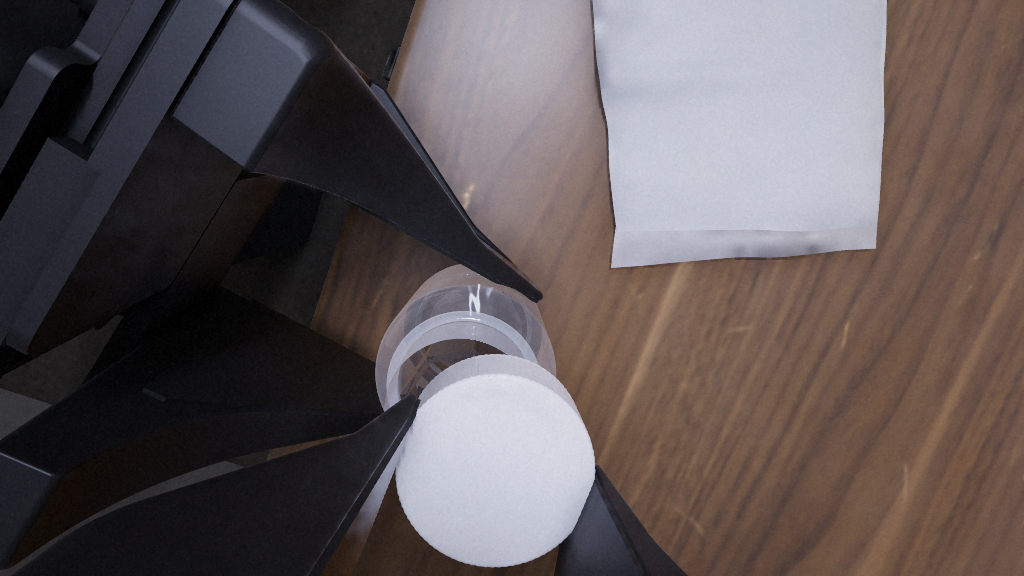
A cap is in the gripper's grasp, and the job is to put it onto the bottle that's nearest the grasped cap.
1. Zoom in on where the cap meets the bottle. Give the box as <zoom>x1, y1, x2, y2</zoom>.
<zoom>280, 216, 640, 576</zoom>
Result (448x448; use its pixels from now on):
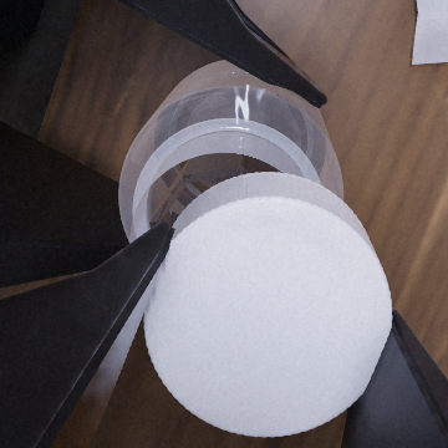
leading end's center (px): (267, 278)
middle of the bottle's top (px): (225, 239)
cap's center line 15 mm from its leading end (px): (268, 312)
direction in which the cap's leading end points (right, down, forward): [-0.03, -0.10, 0.99]
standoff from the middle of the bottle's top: 3 mm
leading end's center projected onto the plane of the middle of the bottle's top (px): (267, 270)
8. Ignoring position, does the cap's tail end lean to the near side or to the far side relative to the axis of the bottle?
near side
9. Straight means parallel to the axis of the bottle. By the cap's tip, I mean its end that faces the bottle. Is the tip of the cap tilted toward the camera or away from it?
away
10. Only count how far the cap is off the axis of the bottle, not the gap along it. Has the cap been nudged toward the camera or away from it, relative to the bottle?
Away from it
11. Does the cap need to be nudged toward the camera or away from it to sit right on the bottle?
Toward it
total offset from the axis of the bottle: 9 mm
